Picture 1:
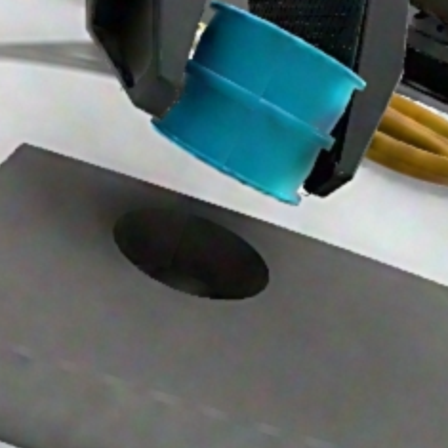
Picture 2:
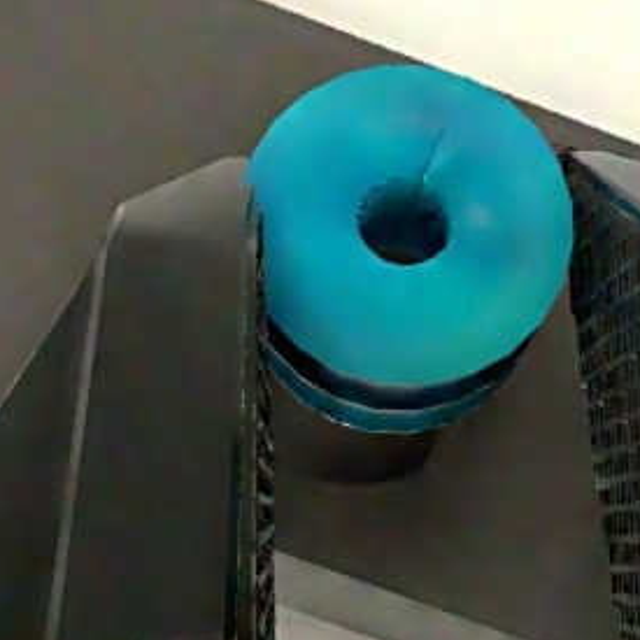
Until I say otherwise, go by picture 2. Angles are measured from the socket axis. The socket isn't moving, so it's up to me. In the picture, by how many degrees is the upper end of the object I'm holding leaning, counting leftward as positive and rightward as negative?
12°
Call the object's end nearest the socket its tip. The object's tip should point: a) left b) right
a
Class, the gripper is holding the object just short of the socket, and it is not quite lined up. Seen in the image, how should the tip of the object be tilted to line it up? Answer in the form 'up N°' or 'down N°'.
down 7°
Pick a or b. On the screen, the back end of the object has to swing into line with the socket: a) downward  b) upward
b
